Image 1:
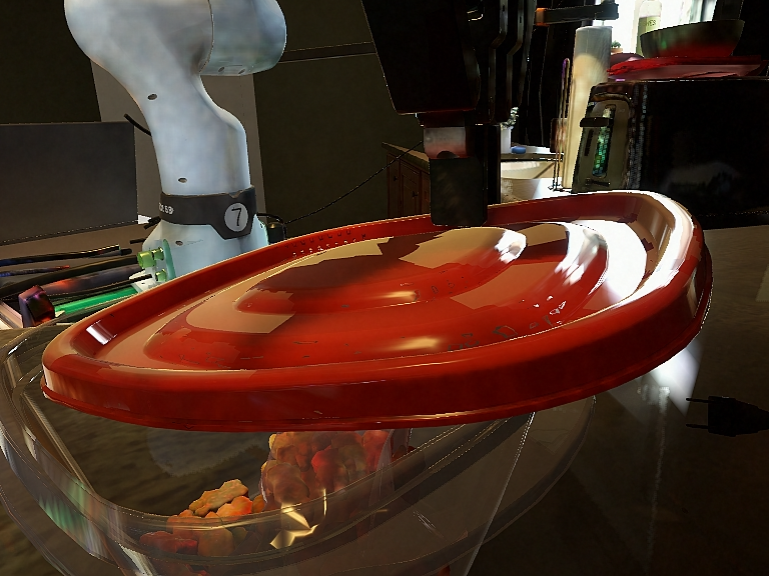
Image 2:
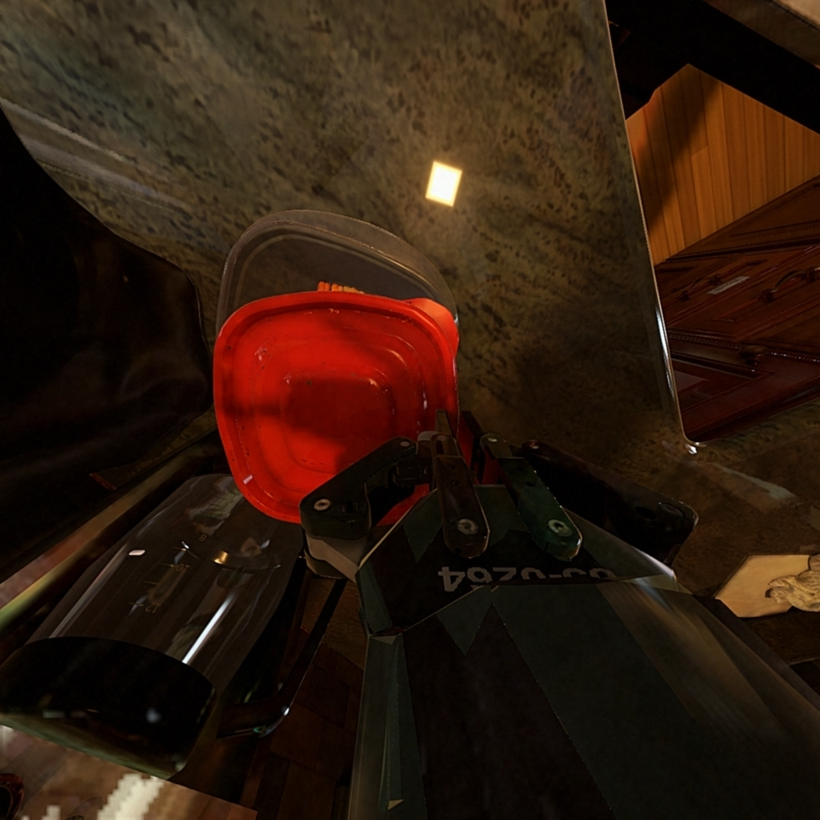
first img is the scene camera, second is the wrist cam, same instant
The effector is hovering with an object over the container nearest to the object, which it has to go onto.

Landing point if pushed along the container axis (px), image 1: (386, 329)
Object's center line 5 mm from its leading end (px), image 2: (343, 417)
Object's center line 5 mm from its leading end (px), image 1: (382, 265)
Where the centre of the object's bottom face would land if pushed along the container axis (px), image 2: (349, 406)
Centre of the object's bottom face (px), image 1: (385, 281)

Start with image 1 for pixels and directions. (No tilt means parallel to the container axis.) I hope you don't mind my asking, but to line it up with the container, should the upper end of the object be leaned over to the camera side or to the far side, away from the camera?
Camera side
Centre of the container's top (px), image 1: (288, 326)

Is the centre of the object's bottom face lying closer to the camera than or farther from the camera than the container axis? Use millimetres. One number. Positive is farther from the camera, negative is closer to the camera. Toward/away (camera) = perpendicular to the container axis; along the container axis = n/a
-7.6

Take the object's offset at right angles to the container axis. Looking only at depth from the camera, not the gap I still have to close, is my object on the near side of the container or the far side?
It's on the near side.
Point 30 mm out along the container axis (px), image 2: (319, 379)
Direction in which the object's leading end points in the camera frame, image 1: [0.19, 0.95, 0.24]
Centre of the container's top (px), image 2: (332, 366)
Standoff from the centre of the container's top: 15.5 mm

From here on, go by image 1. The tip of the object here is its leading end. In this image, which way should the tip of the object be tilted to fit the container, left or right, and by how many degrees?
Left, 9 degrees

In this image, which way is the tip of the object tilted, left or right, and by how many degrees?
Right, 9 degrees
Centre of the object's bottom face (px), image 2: (345, 415)
